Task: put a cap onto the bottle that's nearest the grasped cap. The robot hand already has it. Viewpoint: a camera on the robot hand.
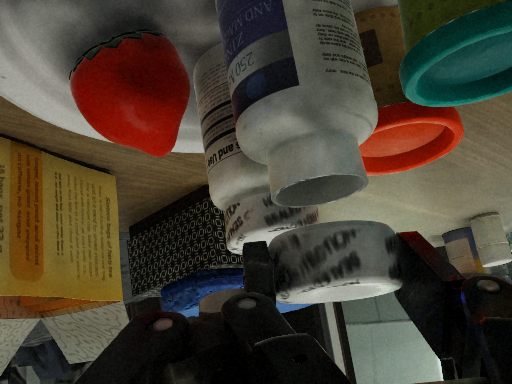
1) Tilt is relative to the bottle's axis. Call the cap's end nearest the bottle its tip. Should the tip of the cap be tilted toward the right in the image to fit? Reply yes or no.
no
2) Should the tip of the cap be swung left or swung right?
It should be swung left.
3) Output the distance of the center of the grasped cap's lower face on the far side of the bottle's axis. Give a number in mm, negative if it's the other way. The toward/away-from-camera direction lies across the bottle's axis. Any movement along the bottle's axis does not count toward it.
0
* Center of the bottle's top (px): [319, 191]
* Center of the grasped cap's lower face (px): [330, 236]
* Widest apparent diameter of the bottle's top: 99 px
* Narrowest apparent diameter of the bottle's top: 29 px
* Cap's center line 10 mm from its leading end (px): [334, 268]
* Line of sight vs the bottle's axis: 73 degrees
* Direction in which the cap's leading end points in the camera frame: [-0.08, -0.95, 0.31]
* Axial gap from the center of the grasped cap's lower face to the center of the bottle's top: 15 mm
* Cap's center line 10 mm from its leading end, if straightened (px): [336, 268]
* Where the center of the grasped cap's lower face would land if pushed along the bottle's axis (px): [321, 191]
